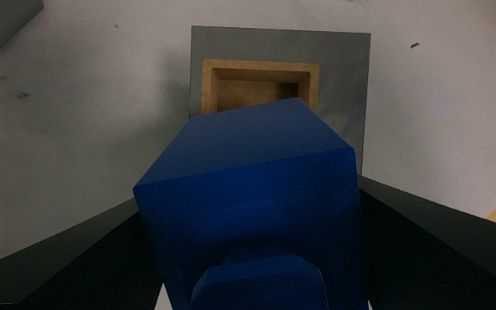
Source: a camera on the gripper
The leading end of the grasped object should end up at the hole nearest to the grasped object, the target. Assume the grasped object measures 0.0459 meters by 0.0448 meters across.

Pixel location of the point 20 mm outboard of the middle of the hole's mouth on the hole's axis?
[260, 116]

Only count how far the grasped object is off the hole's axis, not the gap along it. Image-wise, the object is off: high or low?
Low

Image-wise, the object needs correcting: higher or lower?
Higher

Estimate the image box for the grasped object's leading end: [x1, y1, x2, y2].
[189, 96, 312, 212]

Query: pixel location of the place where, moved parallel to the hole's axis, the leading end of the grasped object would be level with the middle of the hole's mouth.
[253, 155]

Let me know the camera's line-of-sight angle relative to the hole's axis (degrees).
3.2

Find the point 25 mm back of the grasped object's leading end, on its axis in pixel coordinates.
[255, 180]

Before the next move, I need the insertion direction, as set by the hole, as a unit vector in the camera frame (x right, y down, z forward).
[0.00, -0.07, 1.00]

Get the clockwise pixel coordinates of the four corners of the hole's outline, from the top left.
[211, 67], [310, 71], [305, 168], [208, 164]

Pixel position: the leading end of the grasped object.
[253, 157]

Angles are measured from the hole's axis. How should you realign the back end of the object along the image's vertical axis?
Tilt it up

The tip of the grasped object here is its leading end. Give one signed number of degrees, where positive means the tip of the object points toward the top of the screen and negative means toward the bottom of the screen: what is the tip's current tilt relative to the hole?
14.4

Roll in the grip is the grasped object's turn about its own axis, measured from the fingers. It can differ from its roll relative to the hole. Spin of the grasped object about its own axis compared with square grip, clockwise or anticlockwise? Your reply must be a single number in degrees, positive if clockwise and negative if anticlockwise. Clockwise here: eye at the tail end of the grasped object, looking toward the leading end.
-6.9

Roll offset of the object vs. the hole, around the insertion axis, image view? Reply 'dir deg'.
ccw 13.2

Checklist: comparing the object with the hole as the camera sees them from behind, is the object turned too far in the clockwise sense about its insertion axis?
No

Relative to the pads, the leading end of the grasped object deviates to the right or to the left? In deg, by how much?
0.8 deg left

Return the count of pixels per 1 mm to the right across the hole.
2.1

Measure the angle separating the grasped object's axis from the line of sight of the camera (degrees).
19.0

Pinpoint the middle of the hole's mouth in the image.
[258, 118]
